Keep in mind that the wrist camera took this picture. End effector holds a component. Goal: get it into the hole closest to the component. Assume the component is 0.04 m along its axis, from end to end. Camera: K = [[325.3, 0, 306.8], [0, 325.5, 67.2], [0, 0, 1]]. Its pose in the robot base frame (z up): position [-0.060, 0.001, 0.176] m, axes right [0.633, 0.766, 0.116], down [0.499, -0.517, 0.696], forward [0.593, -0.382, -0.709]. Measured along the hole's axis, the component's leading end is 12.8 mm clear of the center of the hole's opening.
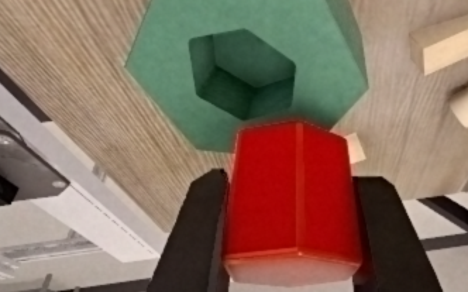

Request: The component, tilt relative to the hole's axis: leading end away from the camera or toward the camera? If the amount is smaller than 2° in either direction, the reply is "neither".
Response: Toward
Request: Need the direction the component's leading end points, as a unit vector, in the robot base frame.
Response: [0.03, 0.09, -1.00]
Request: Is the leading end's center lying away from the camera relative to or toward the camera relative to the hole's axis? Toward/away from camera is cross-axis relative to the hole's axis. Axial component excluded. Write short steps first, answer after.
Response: Leading end at (293, 148), hole at (243, 78)
Gap along the axis ≈ 12.8 mm
Pushed straight in, it lands at (297, 126)
Its miss has a component of 30.5 px away from the camera
Scale that way ≈ 2.03 px/mm
Offset = 30.5 / 2.03 = 15.0 mm
So: Away
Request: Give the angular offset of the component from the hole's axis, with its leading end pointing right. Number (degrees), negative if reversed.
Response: -11
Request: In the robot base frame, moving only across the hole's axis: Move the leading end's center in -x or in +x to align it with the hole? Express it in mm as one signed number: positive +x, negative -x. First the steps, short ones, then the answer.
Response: Move right ≈ -25.4 mm, along [0.79, 0.56, 0.26]
Move away from the camera ≈ -15.1 mm, along [0.53, -0.83, 0.17]
x: -25.4 × 0.79 + -15.1 × 0.53 = -28.1 mm
So: -28.1
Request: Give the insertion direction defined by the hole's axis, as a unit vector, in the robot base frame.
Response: [0.31, 0.00, -0.95]
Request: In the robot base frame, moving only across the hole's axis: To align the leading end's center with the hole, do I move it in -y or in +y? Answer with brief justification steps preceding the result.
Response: Move right ≈ -25.4 mm, along [0.79, 0.56, 0.26]
Move away from the camera ≈ -15.1 mm, along [0.53, -0.83, 0.17]
y: -25.4 × 0.56 + -15.1 × -0.83 = -1.7 mm
So: -y
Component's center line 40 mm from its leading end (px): (293, 273)
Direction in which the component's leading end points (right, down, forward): [-0.03, -0.73, 0.69]
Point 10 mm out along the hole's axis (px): (236, 93)
